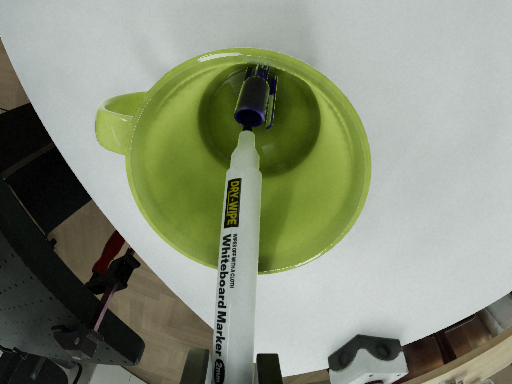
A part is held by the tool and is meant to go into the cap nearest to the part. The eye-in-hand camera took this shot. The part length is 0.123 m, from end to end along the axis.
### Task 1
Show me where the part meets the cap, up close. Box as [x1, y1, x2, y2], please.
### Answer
[200, 60, 300, 160]
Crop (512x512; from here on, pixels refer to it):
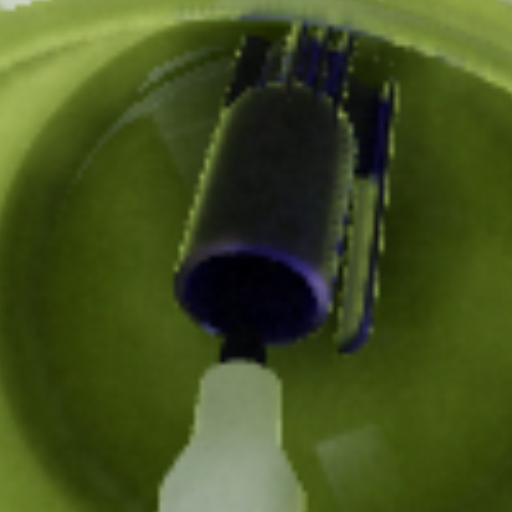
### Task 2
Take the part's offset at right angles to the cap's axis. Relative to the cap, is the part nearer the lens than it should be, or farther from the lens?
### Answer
Nearer
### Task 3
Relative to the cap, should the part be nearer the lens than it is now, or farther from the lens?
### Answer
Farther
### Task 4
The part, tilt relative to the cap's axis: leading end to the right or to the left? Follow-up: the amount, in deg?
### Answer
6.1° left
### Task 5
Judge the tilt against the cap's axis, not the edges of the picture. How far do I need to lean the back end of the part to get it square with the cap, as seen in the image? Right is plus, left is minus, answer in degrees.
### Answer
-6.1°
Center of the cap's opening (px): (250, 298)
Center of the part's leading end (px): (245, 322)
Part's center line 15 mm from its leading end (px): (235, 453)
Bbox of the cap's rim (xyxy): [183, 252, 318, 342]
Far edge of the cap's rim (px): (241, 339)
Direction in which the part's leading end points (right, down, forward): [0.04, -0.91, 0.42]
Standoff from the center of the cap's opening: 0.44 cm
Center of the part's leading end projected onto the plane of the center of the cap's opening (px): (253, 287)
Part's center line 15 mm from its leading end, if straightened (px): (217, 451)
